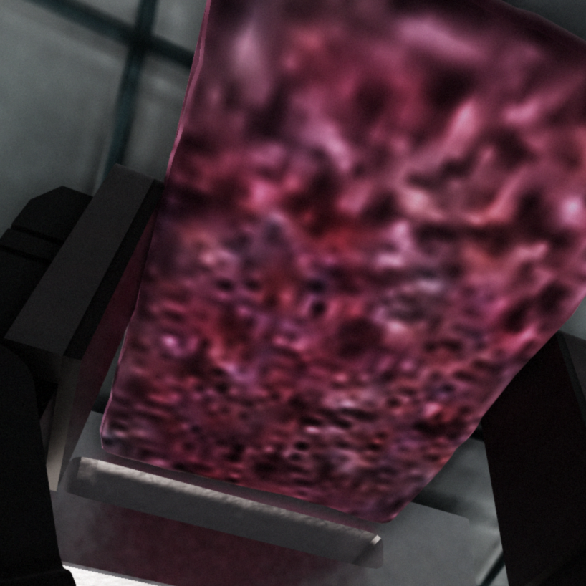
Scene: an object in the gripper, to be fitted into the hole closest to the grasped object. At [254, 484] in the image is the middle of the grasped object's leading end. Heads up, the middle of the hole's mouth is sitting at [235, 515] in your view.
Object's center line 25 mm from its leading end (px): [298, 406]
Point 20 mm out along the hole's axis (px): [268, 459]
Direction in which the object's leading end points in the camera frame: [-0.41, 0.66, 0.62]
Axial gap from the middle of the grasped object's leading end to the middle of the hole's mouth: 3 mm
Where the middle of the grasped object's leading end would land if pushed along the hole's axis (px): [250, 491]
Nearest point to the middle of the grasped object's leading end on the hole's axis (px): [239, 508]
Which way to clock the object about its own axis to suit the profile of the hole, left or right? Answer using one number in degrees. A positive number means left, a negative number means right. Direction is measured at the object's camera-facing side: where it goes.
0.1
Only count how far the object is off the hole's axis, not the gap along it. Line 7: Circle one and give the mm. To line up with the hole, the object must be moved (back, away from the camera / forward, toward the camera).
Forward, toward the camera, 7 mm
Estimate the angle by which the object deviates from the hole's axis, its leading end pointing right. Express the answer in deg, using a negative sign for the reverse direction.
1.0
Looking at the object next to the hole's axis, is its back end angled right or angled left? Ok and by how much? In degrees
1.0° left
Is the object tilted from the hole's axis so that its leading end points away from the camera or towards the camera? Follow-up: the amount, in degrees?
1.7° towards
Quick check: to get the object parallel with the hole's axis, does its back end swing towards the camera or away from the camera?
Towards
